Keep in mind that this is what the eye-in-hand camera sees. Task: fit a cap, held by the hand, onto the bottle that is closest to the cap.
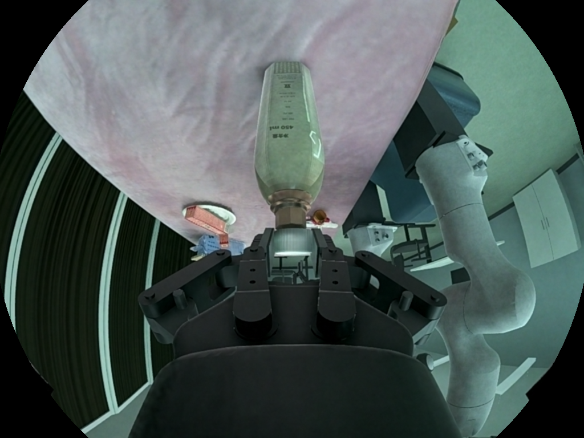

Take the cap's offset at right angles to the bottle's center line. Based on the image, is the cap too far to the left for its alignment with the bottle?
No
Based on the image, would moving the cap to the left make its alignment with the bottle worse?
No
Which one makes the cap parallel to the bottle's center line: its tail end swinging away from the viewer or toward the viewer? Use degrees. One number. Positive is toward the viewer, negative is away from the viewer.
+8.7
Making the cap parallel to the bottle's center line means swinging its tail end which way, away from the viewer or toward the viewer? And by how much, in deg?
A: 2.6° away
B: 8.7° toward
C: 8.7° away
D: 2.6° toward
B
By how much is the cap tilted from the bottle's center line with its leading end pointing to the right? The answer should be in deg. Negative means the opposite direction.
+0.6
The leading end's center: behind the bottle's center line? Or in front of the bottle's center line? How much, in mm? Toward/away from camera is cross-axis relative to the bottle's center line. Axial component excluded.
Hard to tell from this view: somewhere between 5 mm in front and 5 mm behind. A closer look or another angle would help.
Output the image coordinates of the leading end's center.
(293, 231)
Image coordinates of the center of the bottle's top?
(291, 228)
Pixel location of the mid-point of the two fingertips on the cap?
(292, 243)
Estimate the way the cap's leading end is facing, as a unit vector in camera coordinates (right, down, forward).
[-0.01, -0.97, 0.23]
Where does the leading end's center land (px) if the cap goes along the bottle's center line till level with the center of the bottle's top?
(293, 228)
